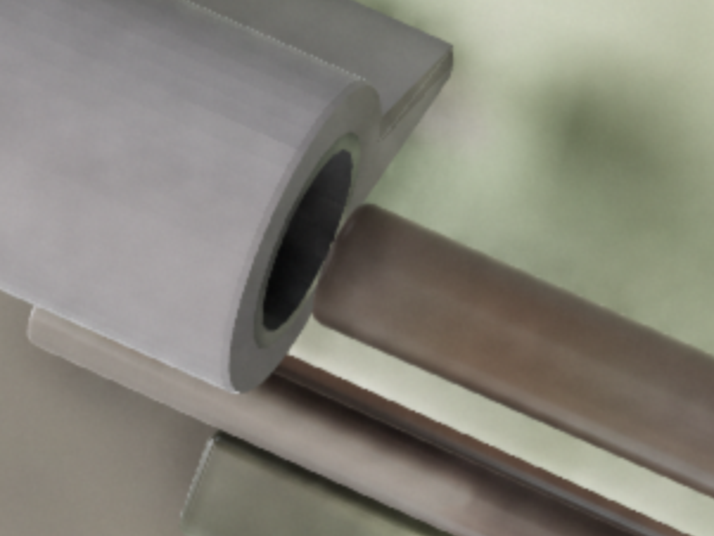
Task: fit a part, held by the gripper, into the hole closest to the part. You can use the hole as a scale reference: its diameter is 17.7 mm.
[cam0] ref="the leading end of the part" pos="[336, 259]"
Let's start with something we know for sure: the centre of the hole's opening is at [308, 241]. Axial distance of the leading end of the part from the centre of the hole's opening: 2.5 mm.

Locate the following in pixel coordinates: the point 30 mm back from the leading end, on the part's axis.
[636, 392]
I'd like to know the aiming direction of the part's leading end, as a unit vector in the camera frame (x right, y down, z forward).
[-0.91, -0.41, -0.02]
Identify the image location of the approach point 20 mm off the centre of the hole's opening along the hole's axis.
[511, 331]
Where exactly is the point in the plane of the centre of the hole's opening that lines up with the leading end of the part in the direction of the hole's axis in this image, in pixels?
[311, 248]
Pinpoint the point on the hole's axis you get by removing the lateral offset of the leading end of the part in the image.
[334, 252]
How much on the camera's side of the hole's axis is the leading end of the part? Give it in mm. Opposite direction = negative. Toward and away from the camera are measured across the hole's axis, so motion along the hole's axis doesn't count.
-2.2
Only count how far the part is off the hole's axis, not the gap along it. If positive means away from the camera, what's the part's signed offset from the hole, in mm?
+2.2 mm
